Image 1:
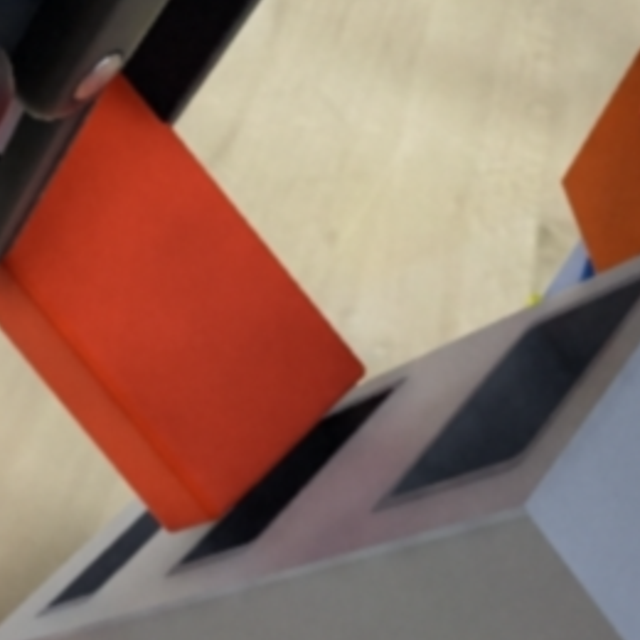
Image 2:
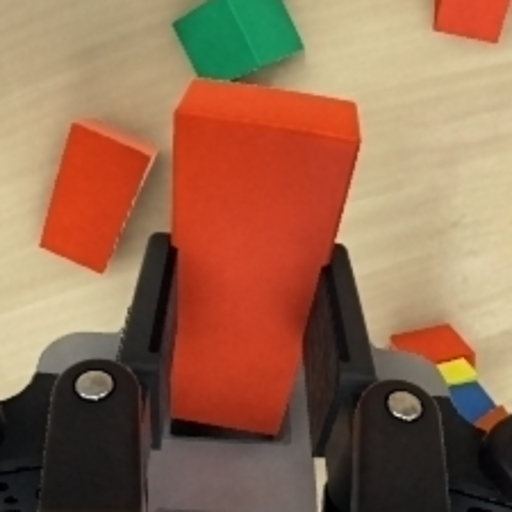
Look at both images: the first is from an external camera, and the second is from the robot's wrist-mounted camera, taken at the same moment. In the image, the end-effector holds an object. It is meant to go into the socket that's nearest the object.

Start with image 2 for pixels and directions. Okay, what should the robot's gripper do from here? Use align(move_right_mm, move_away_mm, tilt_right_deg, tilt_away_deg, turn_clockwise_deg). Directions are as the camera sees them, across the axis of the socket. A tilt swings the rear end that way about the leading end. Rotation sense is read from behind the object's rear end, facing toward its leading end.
align(0.2, -0.1, 1, -2, -8)
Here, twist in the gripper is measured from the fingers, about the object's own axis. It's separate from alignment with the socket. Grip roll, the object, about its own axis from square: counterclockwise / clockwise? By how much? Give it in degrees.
clockwise, 7°
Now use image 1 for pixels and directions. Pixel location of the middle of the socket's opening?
[288, 474]
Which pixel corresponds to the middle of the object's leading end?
[270, 454]
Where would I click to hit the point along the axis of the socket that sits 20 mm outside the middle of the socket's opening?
[190, 347]
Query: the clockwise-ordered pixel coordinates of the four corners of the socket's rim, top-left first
[316, 421], [397, 385], [253, 541], [176, 566]
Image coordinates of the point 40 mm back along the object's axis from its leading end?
[65, 203]
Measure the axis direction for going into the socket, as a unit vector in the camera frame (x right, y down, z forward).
[0.61, 0.79, 0.06]
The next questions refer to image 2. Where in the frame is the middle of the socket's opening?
[226, 412]
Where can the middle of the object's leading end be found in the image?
[227, 405]
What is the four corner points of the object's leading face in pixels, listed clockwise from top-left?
[180, 375], [282, 393], [277, 437], [169, 418]
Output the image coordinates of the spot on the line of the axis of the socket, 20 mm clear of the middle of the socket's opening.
[234, 372]
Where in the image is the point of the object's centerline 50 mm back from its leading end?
[247, 274]
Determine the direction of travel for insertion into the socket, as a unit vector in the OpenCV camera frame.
[-0.08, 0.66, 0.75]
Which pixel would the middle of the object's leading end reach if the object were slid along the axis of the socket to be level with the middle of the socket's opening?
[226, 412]
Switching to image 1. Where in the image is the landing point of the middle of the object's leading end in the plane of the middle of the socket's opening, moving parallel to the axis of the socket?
[287, 475]
